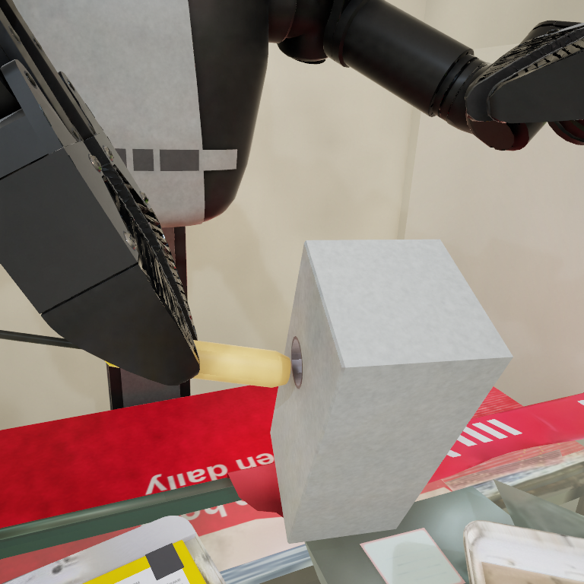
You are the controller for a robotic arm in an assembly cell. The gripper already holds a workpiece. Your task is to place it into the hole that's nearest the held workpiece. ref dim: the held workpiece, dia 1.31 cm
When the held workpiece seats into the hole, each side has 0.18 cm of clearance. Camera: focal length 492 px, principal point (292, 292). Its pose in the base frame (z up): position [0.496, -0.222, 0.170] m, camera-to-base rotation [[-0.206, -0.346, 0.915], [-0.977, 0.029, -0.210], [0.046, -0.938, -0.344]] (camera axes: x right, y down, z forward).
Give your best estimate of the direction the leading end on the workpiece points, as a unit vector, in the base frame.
[0.01, -0.98, -0.21]

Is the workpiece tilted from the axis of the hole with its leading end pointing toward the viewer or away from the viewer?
away

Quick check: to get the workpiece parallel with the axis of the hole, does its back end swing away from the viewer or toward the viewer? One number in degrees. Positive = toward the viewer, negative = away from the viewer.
-6.6

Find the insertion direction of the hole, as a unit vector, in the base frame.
[0.00, -1.00, 0.00]

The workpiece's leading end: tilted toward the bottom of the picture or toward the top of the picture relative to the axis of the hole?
down

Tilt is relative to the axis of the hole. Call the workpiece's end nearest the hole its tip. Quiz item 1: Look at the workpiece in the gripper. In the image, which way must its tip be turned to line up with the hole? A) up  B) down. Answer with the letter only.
A

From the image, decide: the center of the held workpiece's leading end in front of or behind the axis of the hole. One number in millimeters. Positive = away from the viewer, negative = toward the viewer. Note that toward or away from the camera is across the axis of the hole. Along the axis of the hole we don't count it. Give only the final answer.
1.1
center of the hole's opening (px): (296, 362)
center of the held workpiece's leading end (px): (286, 370)
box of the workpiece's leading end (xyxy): [281, 355, 291, 385]
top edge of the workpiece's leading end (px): (288, 355)
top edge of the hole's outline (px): (295, 339)
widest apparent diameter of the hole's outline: 46 px
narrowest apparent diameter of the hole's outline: 10 px
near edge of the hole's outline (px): (301, 361)
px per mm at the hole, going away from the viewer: 0.6
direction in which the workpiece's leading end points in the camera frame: [0.94, 0.17, 0.29]
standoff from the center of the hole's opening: 3.8 mm
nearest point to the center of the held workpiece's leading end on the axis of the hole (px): (286, 363)
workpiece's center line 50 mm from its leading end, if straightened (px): (142, 379)
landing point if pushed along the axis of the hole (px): (296, 370)
